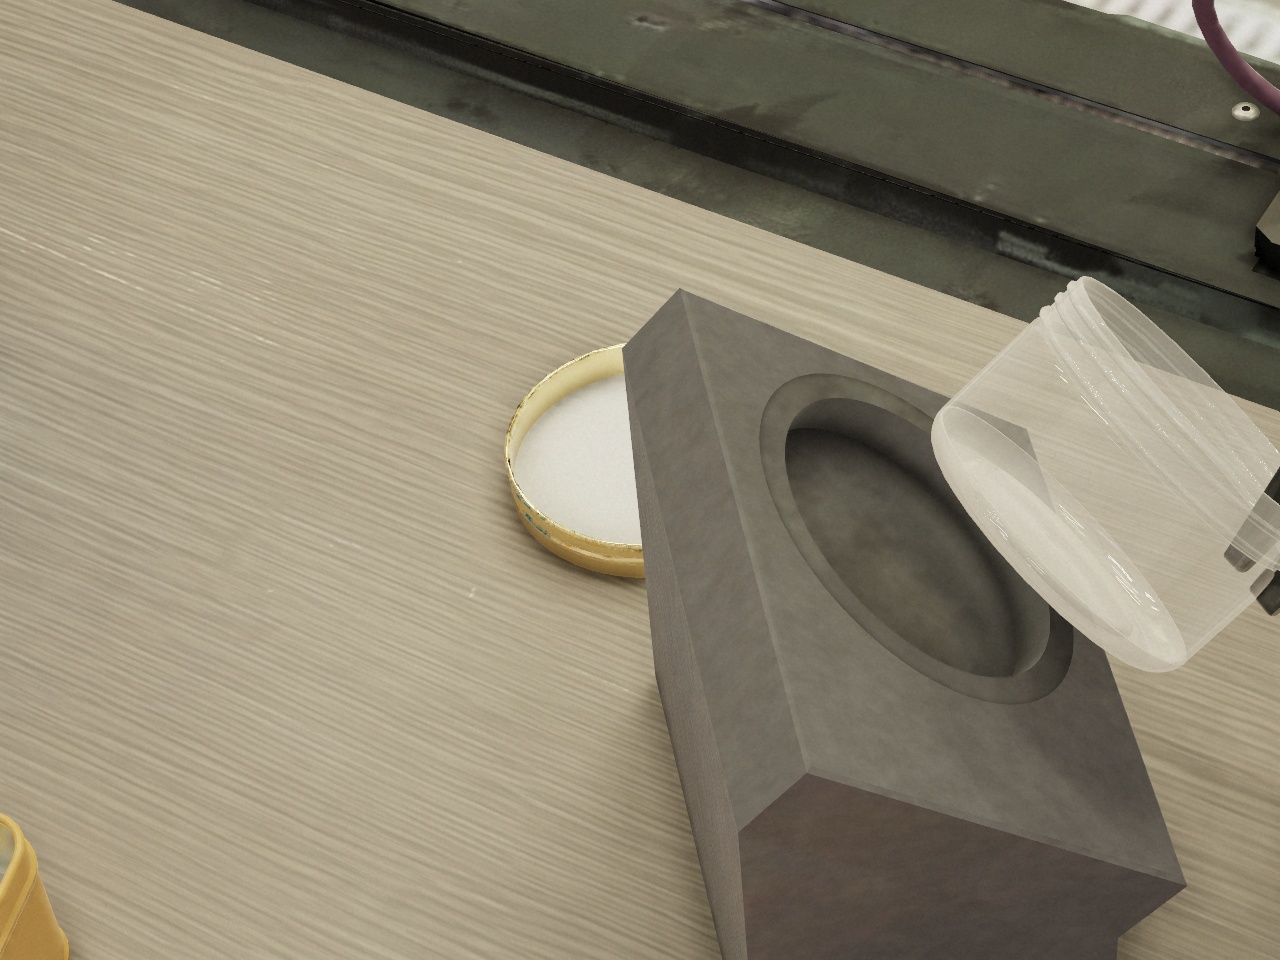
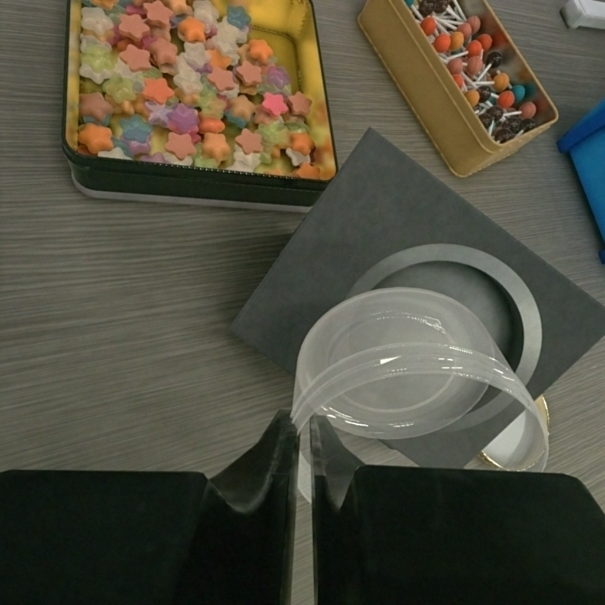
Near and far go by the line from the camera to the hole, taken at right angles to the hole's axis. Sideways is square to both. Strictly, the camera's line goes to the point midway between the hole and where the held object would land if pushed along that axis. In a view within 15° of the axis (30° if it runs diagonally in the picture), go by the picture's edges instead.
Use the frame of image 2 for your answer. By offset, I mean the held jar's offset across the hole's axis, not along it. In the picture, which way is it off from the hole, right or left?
left
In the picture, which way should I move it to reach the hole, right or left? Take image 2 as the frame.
right
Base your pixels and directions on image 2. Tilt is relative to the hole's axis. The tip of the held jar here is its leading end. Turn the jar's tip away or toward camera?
away
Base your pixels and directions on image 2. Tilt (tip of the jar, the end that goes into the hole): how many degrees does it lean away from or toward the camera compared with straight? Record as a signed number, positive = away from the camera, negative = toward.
-16°
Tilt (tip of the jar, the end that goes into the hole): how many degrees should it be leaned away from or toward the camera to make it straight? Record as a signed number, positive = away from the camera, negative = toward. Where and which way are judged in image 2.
16°
